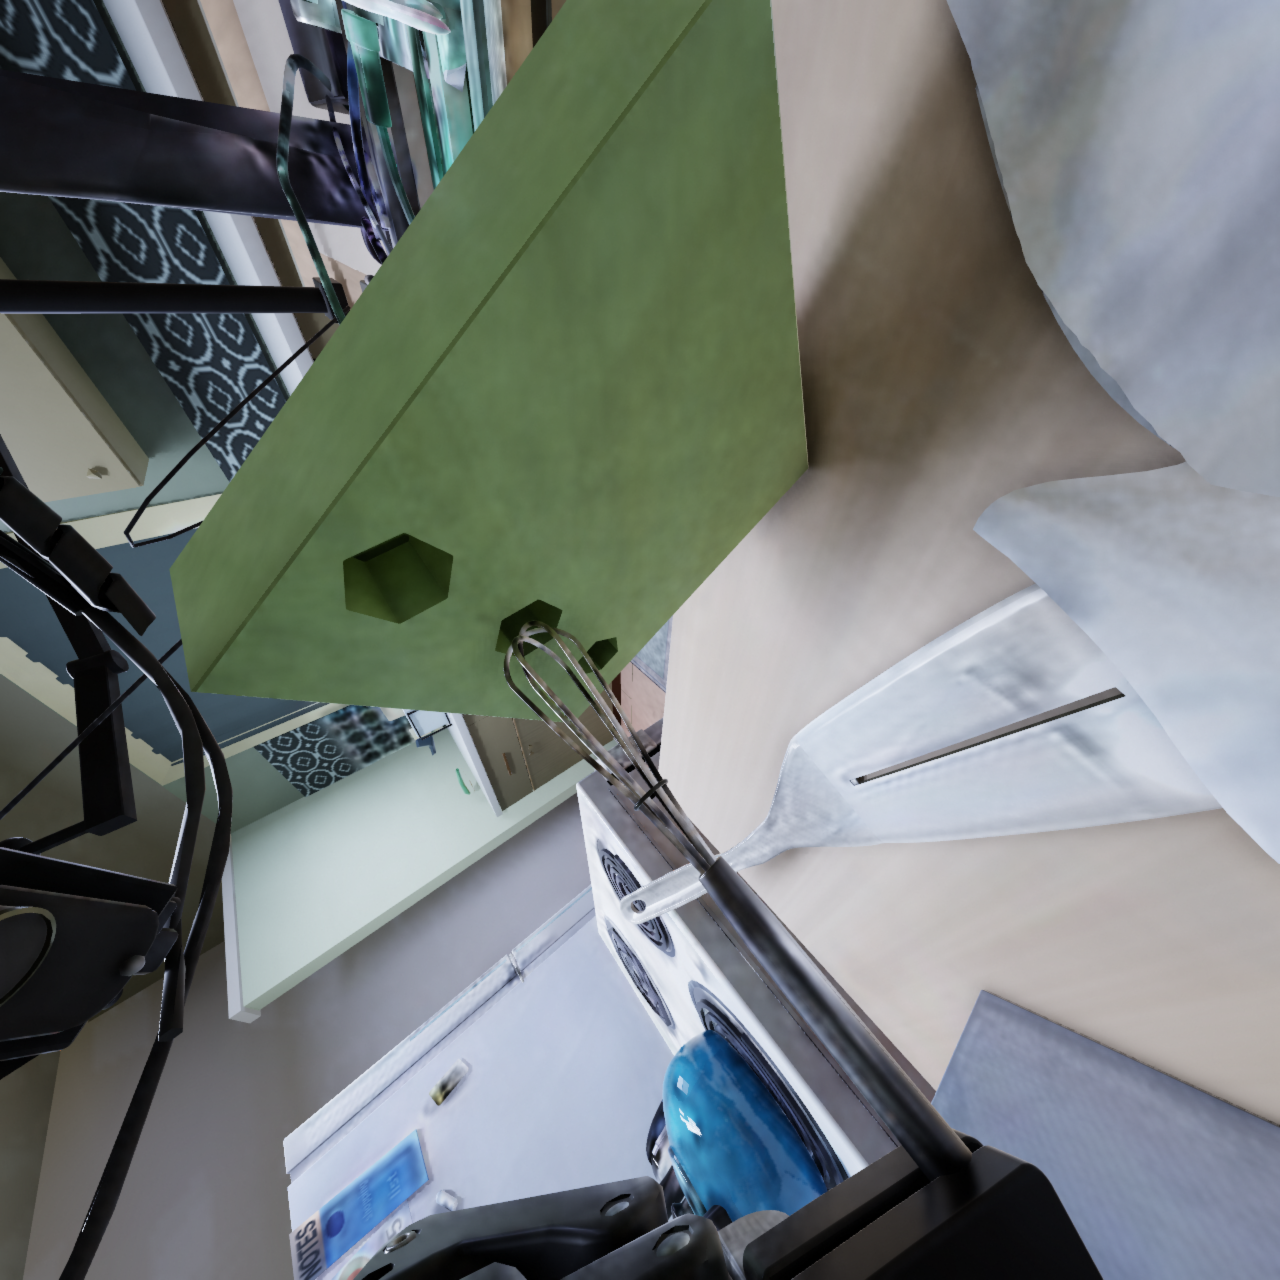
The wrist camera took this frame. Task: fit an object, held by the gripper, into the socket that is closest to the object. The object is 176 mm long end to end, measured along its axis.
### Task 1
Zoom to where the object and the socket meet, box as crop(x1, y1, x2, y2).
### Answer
crop(380, 540, 740, 900)
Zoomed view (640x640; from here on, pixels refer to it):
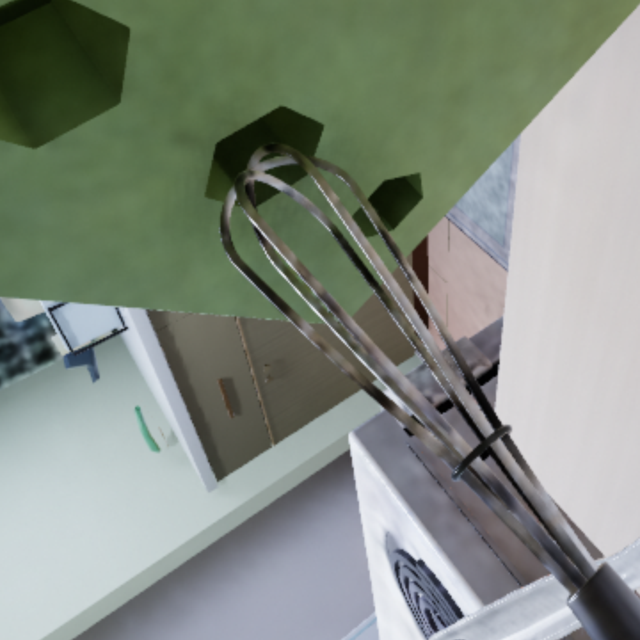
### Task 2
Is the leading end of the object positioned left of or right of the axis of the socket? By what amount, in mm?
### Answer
2.2 mm left
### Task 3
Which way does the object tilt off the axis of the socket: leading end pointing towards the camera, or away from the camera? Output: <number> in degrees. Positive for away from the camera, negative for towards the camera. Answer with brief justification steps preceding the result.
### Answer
Leading end at (249, 164)
50 mm back along its center line: (493, 468)
If it were straight, that would be at (483, 471)
The difference has a component of 5.8 px away from the camera
At about 1.57 px/mm, that's 5.8 / 1.57 = 3.7 mm
Its tail end leans asin(3.7 / 50) = 4° that way, so its leading end points towards the camera
=> -4
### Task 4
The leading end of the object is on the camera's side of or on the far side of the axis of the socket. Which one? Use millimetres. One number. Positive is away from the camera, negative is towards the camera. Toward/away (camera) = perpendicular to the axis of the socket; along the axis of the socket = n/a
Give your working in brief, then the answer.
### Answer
Leading end at (249, 164), socket at (266, 159)
Gap along the axis ≈ 3.3 mm
Pushed straight in, it lands at (237, 148)
Its miss has a component of 25.7 px towards the camera
Scale that way ≈ 4.53 px/mm
Offset = 25.7 / 4.53 = 5.7 mm
=> -5.7
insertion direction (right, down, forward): [-0.62, -0.64, 0.45]
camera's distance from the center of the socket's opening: 10.9 cm
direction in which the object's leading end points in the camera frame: [-0.64, -0.67, 0.38]
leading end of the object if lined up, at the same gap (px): (277, 174)
